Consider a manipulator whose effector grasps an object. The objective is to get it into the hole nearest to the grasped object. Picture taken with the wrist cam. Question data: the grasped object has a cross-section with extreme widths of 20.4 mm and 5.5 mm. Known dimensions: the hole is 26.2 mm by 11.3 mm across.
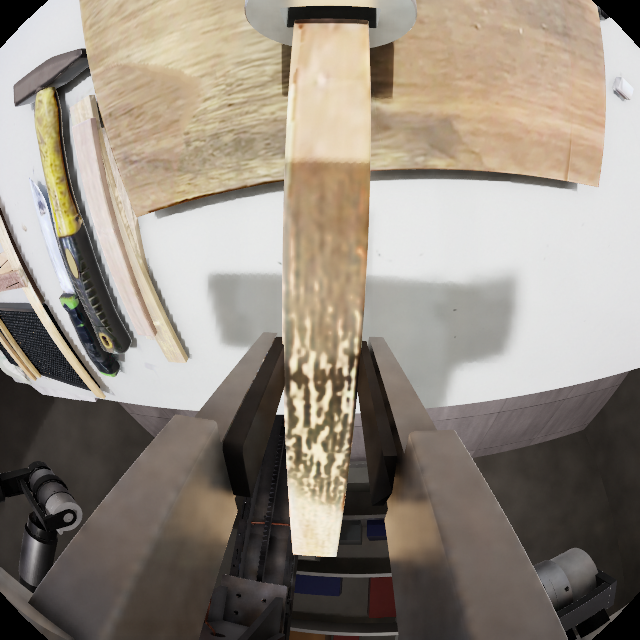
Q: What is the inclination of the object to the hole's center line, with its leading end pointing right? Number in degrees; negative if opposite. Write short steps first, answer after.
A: Leading end at (331, 23)
50 mm back along its center line: (327, 175)
If it were straight, that would be at (326, 179)
The difference has a component of 0.4 px right
At about 3.94 px/mm, that's 0.4 / 3.94 = 0.1 mm
Its tail end leans asin(0.1 / 50) = 0° that way
Answer: 0

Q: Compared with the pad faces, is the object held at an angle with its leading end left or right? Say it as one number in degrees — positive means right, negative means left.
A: 0

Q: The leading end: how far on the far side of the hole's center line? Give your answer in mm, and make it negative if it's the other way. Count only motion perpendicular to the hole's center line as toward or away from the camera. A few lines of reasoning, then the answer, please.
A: Leading end at (331, 23), hole at (330, 16)
Gap along the axis ≈ 0.4 mm
Pushed straight in, it lands at (331, 22)
Its miss has a component of 6.3 px away from the camera
Scale that way ≈ 1.76 px/mm
Offset = 6.3 / 1.76 = 3.6 mm
Answer: 3.6

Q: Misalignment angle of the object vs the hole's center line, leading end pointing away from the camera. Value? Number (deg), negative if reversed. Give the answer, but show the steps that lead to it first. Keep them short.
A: If it were straight, the object would be seen about 55° from end-on
It's seen about 47° from end-on
Its tail end leans 55 - 47 = 8° towards the camera, so its leading end points away from the camera
Answer: 8

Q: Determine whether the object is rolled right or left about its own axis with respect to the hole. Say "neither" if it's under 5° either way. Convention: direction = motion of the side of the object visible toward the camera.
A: neither

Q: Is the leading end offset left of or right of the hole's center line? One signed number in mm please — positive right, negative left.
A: 0.3

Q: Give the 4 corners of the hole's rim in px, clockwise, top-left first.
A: (278, 8), (381, 8), (377, 28), (286, 27)

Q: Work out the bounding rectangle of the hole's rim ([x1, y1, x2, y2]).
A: [278, 8, 381, 28]

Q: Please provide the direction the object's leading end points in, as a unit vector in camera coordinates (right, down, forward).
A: [0.03, -0.96, -0.28]

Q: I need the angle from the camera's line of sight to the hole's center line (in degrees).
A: 54°

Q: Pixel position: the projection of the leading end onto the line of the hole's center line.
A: (330, 17)
